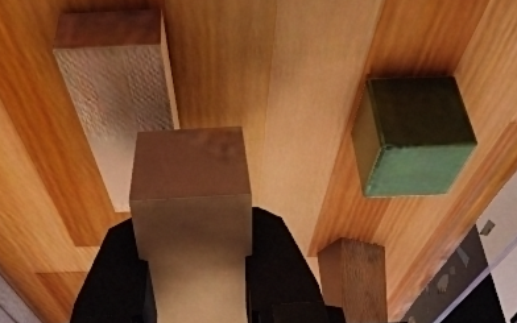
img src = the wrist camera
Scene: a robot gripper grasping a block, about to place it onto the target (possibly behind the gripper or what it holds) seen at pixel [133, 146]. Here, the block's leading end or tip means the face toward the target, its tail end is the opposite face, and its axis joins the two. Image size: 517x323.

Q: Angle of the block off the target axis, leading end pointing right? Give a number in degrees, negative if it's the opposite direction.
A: 1
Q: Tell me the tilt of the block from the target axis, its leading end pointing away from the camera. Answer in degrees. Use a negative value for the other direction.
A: 19
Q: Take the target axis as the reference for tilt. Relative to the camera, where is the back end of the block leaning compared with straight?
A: Toward the camera
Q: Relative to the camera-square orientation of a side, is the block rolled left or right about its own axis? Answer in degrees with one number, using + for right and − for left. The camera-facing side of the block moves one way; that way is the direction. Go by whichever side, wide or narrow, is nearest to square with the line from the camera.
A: -3
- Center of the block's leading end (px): [196, 209]
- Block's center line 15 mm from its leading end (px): [197, 244]
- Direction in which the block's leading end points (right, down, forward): [-0.05, -0.62, 0.78]
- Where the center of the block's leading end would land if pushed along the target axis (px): [196, 145]
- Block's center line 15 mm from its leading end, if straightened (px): [196, 253]
